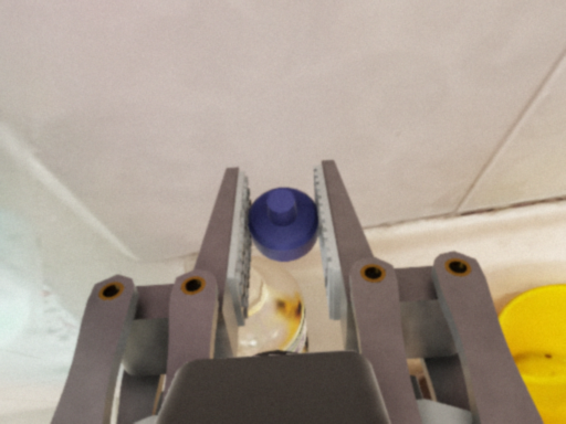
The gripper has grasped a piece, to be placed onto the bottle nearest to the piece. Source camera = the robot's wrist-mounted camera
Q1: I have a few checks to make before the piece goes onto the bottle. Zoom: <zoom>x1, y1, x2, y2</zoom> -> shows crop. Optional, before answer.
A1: <zoom>190, 150, 410, 370</zoom>
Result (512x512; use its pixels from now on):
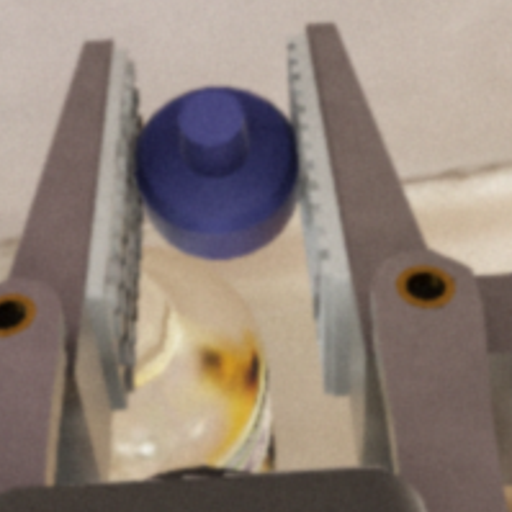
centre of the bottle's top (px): (112, 315)
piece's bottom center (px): (220, 186)
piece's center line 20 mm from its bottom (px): (211, 124)
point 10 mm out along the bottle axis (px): (102, 298)
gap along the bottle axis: 27.6 mm
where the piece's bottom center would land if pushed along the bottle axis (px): (230, 247)
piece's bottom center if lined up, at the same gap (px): (82, 263)
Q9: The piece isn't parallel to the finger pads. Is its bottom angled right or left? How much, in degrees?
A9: 0°
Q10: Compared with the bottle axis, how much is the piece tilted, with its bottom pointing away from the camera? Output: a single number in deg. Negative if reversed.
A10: -2
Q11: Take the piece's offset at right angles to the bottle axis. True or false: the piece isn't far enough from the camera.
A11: False
